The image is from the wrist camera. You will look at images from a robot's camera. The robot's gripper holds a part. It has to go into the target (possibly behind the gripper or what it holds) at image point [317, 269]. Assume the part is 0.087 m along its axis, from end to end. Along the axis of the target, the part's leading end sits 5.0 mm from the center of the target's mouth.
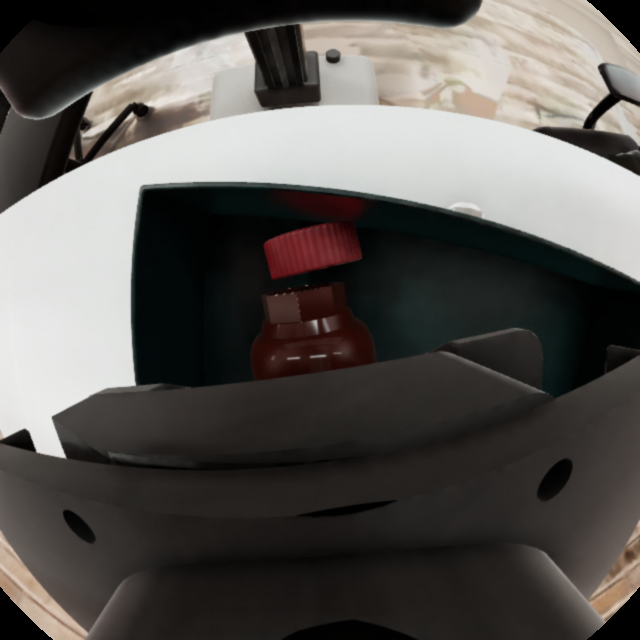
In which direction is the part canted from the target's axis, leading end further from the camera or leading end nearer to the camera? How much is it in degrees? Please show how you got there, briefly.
Leading end at (301, 288)
20 mm back along its center line: (310, 343)
If it were straight, that would be at (315, 342)
The difference has a component of 0.1 px nearer to the camera
At about 0.73 px/mm, that's 0.1 / 0.73 = 0.1 mm
Its rear end leans asin(0.1 / 20) = 0° that way
=> 0°
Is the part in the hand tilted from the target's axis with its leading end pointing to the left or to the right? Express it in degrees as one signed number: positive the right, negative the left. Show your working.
Leading end at (301, 288)
20 mm back along its center line: (310, 343)
If it were straight, that would be at (315, 342)
The difference has a component of 4.8 px to the left
At about 2.8 px/mm, that's 4.8 / 2.8 = 1.7 mm
Its rear end leans asin(1.7 / 20) = 5° that way, so its leading end points to the right
=> +5
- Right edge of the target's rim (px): (357, 260)
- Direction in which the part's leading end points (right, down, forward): [-0.15, -0.97, -0.18]
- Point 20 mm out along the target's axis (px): (329, 320)
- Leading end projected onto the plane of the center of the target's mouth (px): (298, 274)
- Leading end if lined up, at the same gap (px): (320, 282)
